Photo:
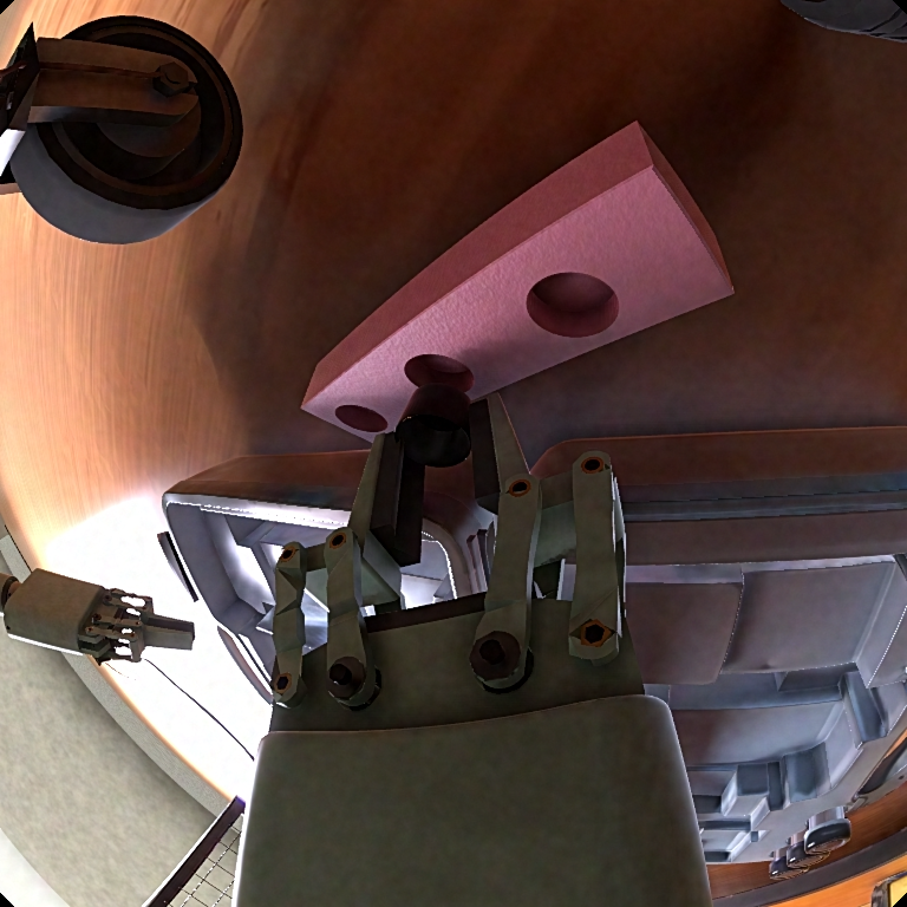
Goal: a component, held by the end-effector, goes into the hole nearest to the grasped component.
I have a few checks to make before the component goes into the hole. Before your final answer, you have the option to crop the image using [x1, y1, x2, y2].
[390, 320, 560, 490]
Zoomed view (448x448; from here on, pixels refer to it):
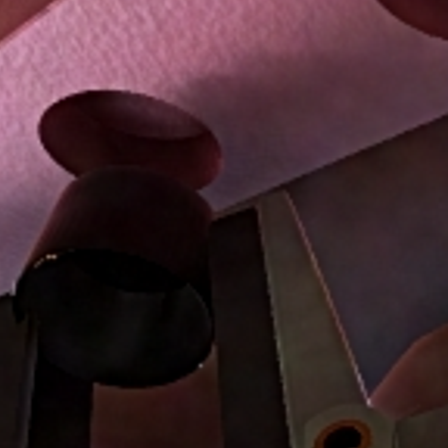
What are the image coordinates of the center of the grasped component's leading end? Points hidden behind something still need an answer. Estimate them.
(138,225)
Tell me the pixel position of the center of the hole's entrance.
(130,147)
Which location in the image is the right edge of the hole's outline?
(222,168)
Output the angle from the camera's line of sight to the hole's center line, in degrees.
57
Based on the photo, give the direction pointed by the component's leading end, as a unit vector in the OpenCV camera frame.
[0.16, -0.75, 0.64]
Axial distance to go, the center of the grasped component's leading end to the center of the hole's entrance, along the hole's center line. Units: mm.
10.8 mm
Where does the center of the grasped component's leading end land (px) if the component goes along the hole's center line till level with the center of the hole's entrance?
(151,165)
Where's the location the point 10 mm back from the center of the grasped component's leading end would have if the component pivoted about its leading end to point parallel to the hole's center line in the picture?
(125,285)
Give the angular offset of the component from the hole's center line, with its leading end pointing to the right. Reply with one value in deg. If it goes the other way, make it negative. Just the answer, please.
2
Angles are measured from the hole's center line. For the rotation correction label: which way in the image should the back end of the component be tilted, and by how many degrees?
Right, 2°
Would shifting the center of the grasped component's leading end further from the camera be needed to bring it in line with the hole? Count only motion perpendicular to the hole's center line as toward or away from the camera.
no
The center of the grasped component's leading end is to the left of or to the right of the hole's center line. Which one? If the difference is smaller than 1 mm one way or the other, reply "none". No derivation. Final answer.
right
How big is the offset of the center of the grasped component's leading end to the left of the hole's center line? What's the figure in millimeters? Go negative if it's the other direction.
-3.8
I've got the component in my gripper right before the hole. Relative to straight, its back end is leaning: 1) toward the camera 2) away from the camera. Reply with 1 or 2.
1
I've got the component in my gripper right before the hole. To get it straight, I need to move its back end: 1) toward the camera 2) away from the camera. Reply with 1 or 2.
2
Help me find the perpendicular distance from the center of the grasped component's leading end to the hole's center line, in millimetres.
5.3
